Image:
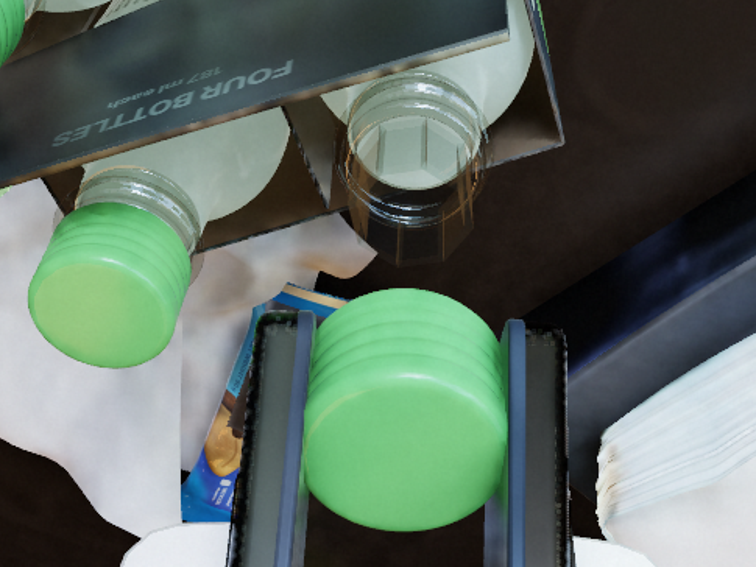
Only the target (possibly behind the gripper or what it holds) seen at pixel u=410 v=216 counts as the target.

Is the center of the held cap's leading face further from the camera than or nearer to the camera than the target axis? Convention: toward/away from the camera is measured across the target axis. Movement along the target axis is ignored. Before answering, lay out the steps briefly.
Leading end at [404, 367], target at [410, 216]
Gap along the axis ≈ 42.2 mm
Pushed straight on, it lands at [412, 192]
Its miss has a component of 24.5 px nearer to the camera
Scale that way ≈ 5.4 px/mm
Offset = 24.5 / 5.4 = 4.5 mm
So: nearer
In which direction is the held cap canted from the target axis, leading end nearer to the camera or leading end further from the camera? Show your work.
If it were straight, the held cap would be seen about 41° from end-on
It's seen about 38° from end-on
Its tail end leans 41 - 38 = 3° nearer to the camera, so its leading end points further from the camera
So: further
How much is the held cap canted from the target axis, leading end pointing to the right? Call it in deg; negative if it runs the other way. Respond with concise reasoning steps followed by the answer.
Leading end at [404, 367]
10 mm back along its center line: [403, 418]
If it were straight, that would be at [401, 421]
The difference has a component of 1.2 px to the right
At about 8.3 px/mm, that's 1.2 / 8.3 = 0.1 mm
Its tail end leans asin(0.1 / 10) = 1° that way, so its leading end points to the left
So: -1
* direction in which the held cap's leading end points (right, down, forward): [0.01, -0.62, 0.78]
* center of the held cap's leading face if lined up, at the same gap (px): [402, 393]
